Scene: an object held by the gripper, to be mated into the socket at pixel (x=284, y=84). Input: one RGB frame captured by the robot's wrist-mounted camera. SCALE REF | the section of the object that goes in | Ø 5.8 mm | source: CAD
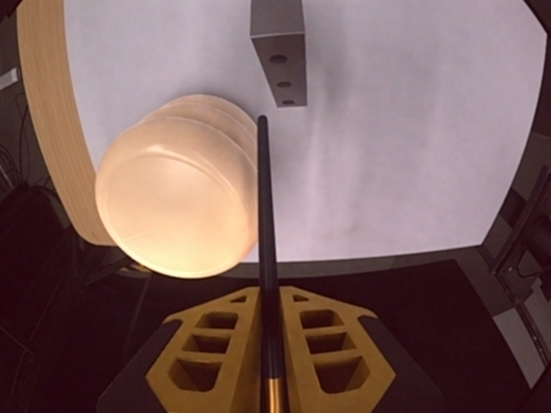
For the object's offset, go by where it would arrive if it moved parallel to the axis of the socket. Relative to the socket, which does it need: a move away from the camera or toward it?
toward

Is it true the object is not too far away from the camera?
No

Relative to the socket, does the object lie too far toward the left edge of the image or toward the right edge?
It lies too far toward the left edge.

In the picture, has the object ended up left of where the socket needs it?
Yes

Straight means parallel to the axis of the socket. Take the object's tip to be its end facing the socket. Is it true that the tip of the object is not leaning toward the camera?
Yes

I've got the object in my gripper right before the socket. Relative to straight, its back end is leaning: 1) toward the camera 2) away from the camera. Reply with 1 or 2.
1

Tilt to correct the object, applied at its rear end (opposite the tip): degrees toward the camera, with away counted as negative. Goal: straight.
-8°
